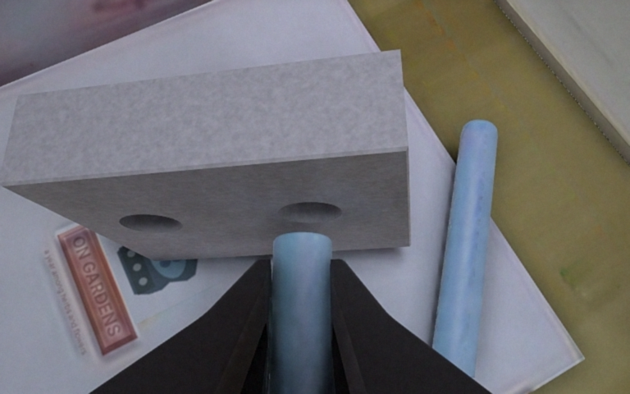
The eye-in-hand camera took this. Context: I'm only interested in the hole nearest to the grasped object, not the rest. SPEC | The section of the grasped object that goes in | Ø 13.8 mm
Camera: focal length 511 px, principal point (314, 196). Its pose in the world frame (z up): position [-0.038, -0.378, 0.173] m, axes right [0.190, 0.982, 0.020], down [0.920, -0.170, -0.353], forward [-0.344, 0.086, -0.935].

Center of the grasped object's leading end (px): (302, 240)
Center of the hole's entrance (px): (310, 213)
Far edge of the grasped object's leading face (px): (302, 248)
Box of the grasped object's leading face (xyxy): [273, 231, 331, 248]
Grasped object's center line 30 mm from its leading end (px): (301, 374)
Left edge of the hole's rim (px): (278, 213)
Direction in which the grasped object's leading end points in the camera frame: [0.00, -0.93, 0.36]
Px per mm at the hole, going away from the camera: 1.4
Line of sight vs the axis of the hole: 71°
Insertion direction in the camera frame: [-0.01, -0.94, 0.35]
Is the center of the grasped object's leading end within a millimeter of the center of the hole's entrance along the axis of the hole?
No
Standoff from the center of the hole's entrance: 5.3 mm
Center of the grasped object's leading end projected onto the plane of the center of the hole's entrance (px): (302, 218)
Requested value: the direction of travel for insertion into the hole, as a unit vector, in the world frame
[-0.98, 0.18, 0.00]
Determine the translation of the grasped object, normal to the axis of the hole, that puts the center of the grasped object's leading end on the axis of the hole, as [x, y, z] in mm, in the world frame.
[0.3, 1.7, 4.2]
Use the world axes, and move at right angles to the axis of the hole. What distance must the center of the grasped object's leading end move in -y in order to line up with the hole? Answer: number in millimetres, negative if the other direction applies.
-1.7
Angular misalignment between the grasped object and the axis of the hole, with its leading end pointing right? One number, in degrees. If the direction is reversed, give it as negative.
1
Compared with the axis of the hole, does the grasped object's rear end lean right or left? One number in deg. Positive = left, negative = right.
1
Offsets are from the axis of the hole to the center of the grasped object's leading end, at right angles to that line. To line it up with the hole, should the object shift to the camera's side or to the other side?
the camera's side
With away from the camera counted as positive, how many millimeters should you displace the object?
-4.2 mm
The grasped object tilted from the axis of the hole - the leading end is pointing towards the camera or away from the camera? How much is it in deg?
0°
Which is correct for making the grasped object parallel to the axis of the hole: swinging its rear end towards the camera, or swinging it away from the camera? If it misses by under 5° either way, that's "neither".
neither
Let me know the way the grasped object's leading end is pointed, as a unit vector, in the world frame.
[-0.98, 0.19, -0.01]
